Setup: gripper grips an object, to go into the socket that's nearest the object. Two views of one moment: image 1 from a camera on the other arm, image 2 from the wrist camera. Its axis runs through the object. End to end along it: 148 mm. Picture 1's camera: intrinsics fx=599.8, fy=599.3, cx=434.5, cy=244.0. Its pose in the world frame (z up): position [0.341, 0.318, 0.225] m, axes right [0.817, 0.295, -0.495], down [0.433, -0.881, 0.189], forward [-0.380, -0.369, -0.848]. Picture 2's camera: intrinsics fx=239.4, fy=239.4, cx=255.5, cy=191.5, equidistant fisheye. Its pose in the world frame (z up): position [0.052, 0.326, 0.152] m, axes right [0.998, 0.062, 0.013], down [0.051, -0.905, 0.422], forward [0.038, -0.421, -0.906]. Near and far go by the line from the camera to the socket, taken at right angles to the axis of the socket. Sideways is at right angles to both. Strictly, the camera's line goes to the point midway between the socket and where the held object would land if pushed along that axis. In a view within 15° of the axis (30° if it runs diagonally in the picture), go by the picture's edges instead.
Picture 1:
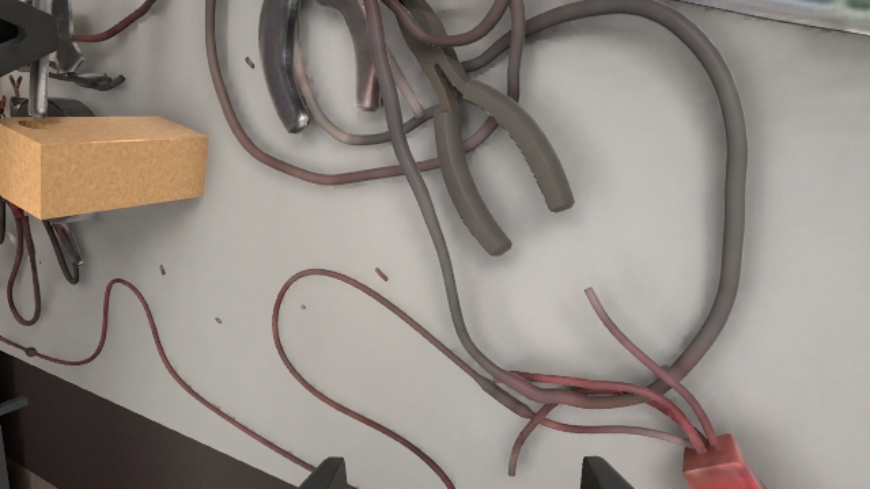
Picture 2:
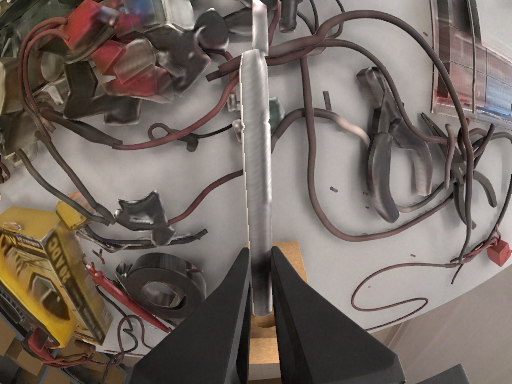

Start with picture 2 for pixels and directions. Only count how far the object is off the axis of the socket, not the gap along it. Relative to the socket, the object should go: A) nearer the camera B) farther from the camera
A
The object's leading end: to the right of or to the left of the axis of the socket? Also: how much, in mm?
2.2 mm left
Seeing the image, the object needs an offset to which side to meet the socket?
The right
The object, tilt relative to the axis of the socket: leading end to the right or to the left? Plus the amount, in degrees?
0 degrees
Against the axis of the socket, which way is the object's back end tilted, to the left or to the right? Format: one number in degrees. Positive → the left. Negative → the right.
0
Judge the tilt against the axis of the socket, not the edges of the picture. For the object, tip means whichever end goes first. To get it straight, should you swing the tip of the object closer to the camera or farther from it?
farther
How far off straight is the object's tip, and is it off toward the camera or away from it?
3°, toward the camera
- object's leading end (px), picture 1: [37, 118]
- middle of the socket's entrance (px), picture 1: [32, 124]
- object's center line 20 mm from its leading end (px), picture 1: [39, 74]
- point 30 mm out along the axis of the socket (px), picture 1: [32, 57]
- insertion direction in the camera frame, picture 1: [-0.22, 0.92, 0.33]
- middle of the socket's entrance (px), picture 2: [265, 320]
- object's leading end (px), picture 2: [261, 314]
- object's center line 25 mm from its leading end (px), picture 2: [260, 283]
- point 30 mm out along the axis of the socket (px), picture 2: [265, 285]
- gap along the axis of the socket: 2.3 mm
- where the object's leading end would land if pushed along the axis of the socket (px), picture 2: [261, 316]
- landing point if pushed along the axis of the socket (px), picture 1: [37, 123]
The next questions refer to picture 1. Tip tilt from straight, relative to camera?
2° toward the camera.
